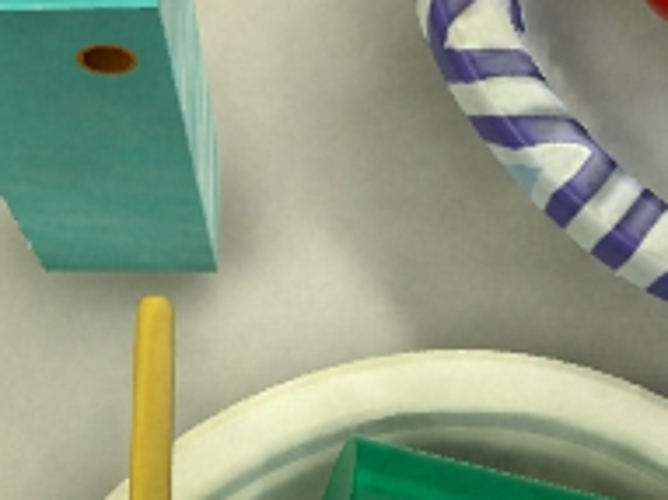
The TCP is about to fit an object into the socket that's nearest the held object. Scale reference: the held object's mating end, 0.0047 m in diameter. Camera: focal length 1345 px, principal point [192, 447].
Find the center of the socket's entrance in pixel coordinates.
[106, 59]

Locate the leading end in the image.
[156, 300]

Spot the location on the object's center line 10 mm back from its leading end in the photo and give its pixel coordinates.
[153, 383]

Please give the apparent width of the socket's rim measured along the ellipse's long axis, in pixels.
51

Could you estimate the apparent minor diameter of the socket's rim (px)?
25

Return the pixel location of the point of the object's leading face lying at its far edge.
[155, 307]

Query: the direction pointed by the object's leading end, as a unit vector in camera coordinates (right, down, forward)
[0.02, -0.97, 0.23]

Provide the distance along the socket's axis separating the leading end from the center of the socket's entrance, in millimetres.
28.9

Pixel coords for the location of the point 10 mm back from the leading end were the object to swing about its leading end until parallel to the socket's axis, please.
[152, 384]

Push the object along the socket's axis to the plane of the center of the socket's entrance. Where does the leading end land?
[165, 72]

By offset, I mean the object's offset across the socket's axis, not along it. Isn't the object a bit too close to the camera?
No

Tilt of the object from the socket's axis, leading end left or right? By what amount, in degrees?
1° left
